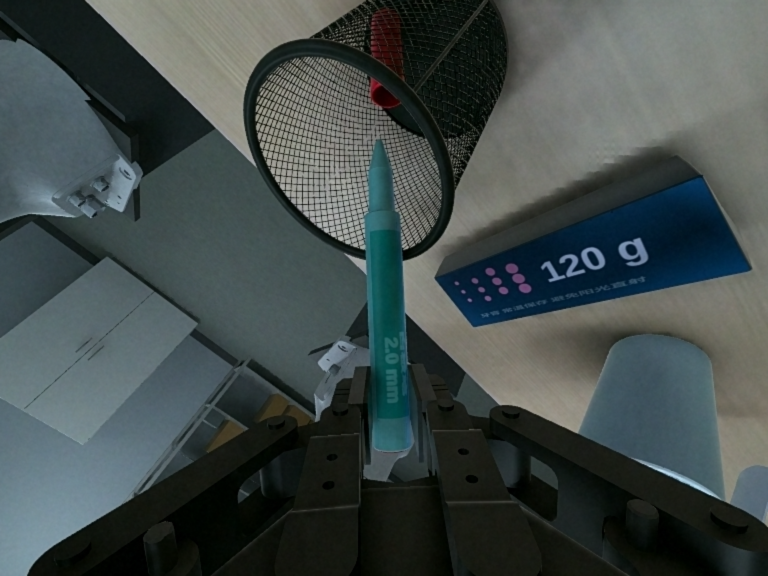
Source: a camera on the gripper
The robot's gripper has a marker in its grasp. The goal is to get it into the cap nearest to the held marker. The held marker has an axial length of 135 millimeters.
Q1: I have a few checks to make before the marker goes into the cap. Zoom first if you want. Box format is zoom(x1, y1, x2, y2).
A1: zoom(310, 60, 480, 230)
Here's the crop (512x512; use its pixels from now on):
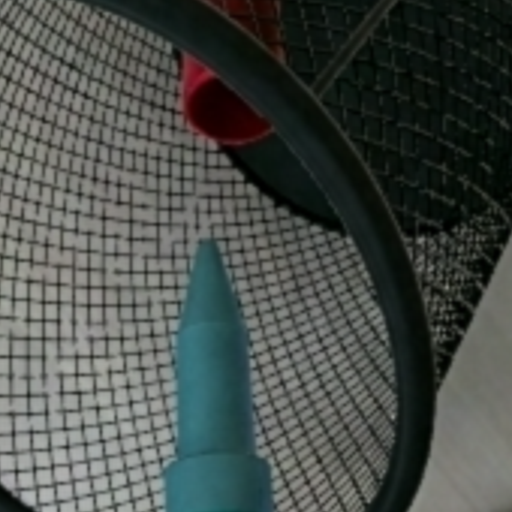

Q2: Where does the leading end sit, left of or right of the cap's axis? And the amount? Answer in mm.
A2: left, 5 mm

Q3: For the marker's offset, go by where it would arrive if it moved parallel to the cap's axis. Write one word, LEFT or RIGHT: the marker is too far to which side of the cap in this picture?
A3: LEFT

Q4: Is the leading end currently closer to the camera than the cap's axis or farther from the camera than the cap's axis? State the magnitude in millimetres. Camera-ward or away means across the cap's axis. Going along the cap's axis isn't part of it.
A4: 0 mm

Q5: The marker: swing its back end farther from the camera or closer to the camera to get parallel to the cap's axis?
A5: closer

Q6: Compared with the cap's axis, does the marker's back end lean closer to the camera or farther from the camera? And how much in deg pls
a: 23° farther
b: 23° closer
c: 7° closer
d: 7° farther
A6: d

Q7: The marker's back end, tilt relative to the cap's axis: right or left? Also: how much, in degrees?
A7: right, 1°
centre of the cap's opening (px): (234, 108)
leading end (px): (207, 243)
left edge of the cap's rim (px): (190, 109)
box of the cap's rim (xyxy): [190, 73, 278, 139]
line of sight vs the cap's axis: 49°
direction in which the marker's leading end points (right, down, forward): [-0.04, -0.99, 0.11]
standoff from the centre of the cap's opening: 24 mm
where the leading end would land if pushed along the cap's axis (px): (204, 110)
